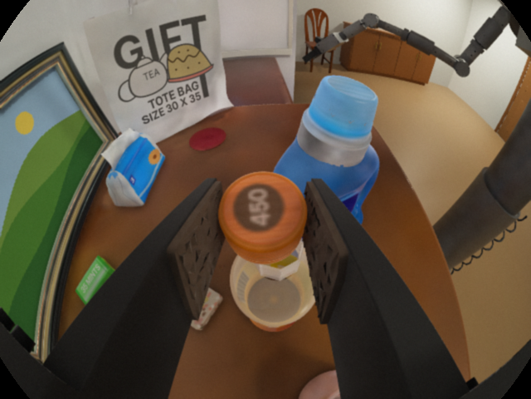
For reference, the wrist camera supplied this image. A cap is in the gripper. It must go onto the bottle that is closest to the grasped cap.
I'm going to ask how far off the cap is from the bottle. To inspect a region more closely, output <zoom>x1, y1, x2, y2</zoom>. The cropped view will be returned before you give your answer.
<zoom>190, 180, 330, 320</zoom>
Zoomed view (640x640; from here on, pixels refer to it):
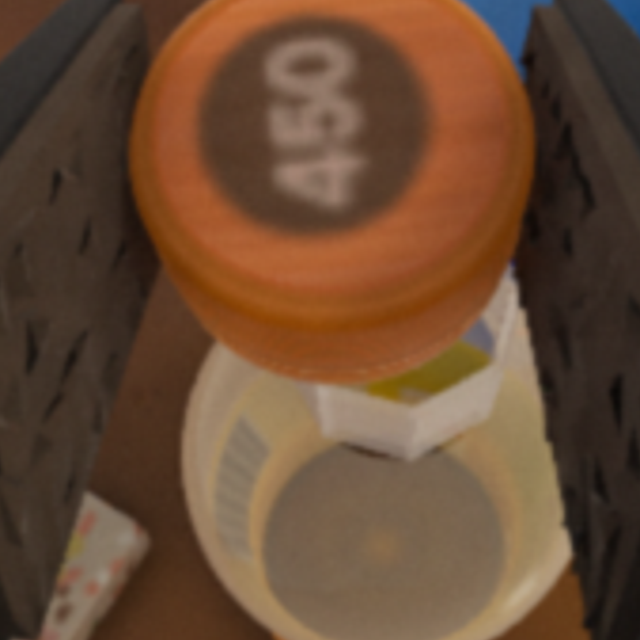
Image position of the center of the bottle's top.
x=399, y=299
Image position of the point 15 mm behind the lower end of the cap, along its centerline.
x=331, y=141
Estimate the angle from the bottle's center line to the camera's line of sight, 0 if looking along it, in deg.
25°
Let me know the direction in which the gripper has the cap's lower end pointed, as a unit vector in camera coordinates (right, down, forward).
[0.03, 0.48, 0.88]
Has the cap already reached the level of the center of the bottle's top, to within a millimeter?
No
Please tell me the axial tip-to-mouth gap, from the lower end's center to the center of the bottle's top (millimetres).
16.3 mm
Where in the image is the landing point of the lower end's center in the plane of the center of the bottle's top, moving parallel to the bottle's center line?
x=343, y=289
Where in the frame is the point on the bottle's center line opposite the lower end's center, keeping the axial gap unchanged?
x=404, y=224
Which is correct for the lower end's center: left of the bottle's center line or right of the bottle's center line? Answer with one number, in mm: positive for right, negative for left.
-5.9
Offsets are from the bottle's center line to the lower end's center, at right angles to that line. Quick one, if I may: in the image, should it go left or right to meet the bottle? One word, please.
right
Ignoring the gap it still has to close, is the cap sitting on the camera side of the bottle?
No
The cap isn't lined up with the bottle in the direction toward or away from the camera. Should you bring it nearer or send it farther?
Nearer
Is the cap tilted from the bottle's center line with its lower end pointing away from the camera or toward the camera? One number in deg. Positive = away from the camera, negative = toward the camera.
9
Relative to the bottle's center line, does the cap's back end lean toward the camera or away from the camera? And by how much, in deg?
Toward, 9°
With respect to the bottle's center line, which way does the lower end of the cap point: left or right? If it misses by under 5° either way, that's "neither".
neither
